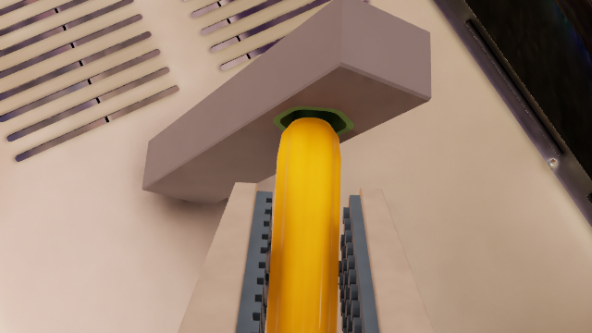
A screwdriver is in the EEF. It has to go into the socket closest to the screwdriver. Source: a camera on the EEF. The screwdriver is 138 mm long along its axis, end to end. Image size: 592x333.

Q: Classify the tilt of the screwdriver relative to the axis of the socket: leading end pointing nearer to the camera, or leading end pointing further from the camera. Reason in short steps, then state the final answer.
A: If it were straight, the screwdriver would be seen about 66° from end-on
It's seen about 62° from end-on
Its tail end leans 66 - 62 = 4° nearer to the camera, so its leading end points further from the camera
So: further

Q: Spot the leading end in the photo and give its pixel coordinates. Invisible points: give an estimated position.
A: [310, 125]

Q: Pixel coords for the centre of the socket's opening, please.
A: [313, 123]

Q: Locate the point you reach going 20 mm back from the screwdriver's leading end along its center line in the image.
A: [306, 211]

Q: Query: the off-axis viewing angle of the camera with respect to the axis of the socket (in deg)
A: 66

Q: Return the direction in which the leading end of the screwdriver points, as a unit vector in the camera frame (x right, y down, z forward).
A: [0.05, -0.91, 0.42]

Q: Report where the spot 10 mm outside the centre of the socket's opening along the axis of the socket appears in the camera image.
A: [311, 166]

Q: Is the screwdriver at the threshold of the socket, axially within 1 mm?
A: yes

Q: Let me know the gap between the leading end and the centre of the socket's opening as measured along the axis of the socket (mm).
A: 0.4

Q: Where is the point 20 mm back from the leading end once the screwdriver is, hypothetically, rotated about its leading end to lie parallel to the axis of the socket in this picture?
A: [306, 213]

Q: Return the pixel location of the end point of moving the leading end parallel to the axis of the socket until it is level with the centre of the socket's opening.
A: [310, 123]
